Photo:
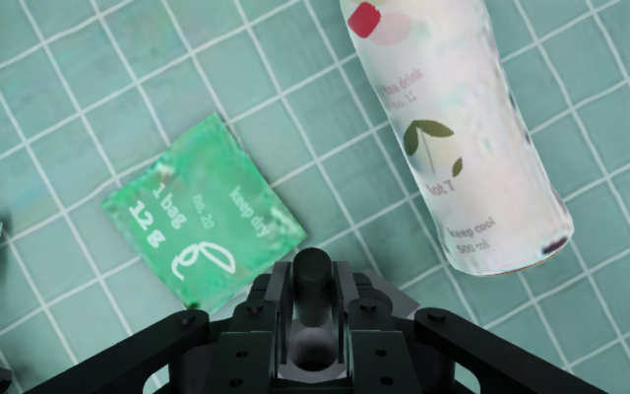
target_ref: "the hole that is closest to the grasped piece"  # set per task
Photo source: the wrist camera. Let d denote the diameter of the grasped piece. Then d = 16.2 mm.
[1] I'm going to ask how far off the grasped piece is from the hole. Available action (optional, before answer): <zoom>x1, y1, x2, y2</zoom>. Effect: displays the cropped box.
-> <zoom>200, 154, 440, 394</zoom>
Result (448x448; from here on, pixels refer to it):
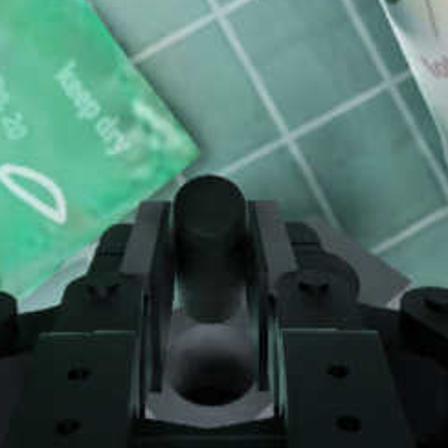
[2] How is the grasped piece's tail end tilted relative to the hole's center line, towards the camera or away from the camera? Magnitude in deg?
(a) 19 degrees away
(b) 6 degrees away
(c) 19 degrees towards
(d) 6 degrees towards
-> c
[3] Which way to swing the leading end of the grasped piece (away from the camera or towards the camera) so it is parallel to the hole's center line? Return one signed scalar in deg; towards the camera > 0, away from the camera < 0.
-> 19
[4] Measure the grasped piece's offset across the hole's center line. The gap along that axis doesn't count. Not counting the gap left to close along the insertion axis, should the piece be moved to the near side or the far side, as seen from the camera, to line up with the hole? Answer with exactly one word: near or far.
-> near
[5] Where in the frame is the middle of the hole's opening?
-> (211, 362)
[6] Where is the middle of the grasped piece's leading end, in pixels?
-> (210, 289)
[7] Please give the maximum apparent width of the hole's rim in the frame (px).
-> 95
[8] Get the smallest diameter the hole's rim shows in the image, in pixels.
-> 82
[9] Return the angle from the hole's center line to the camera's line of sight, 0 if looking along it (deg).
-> 35
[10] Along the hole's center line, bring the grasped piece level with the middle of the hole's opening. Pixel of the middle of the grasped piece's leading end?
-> (211, 326)
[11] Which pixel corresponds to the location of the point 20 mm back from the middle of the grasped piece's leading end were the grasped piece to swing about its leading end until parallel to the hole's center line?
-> (210, 227)
